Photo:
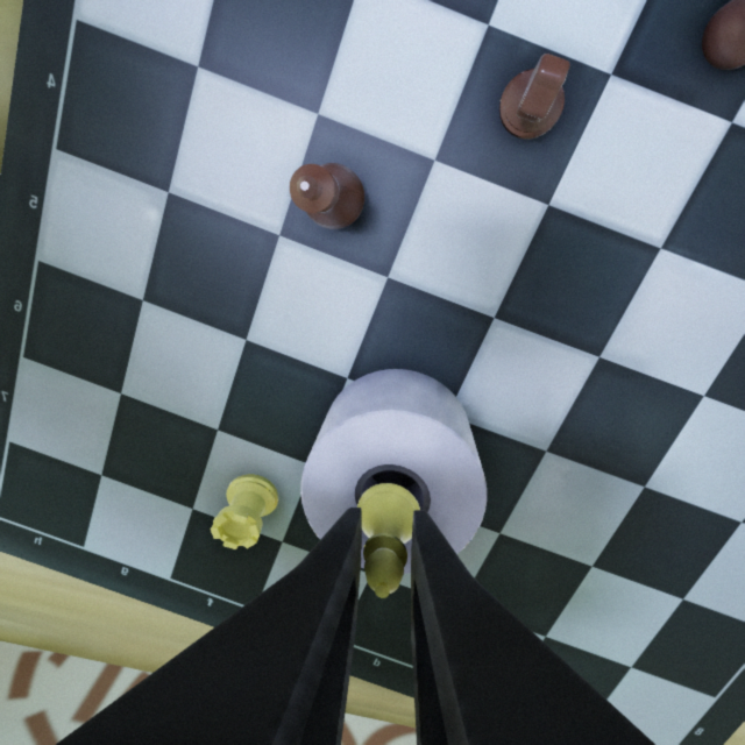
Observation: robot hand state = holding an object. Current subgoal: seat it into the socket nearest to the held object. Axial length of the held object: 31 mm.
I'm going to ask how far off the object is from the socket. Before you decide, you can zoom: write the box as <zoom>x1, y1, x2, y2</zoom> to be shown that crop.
<zoom>280, 440, 510, 670</zoom>
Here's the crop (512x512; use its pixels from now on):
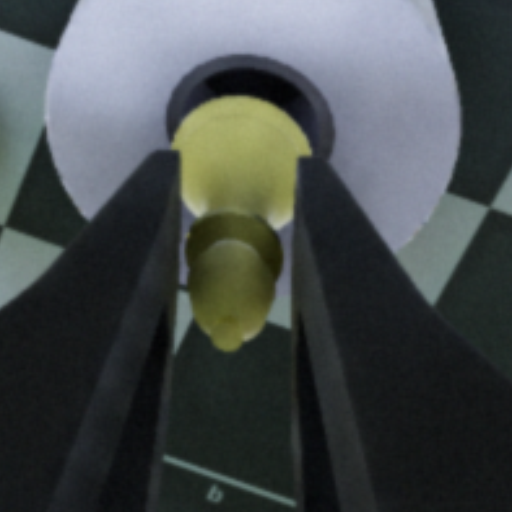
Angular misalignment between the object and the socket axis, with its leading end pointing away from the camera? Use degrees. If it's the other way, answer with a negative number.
+6
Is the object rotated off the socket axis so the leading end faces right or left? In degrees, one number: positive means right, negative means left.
-1
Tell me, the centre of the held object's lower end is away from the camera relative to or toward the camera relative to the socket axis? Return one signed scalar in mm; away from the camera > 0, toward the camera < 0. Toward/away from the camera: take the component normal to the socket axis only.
-0.2
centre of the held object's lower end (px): (242, 158)
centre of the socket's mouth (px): (249, 128)
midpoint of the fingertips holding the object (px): (237, 199)
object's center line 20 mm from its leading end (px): (238, 254)
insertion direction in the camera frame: [0.08, -0.29, 0.95]
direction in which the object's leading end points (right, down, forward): [0.05, -0.20, 0.98]
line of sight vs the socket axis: 32°
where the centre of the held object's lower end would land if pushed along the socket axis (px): (244, 126)
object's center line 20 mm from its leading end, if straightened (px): (233, 272)
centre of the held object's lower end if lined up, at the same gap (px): (247, 160)
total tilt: 6°
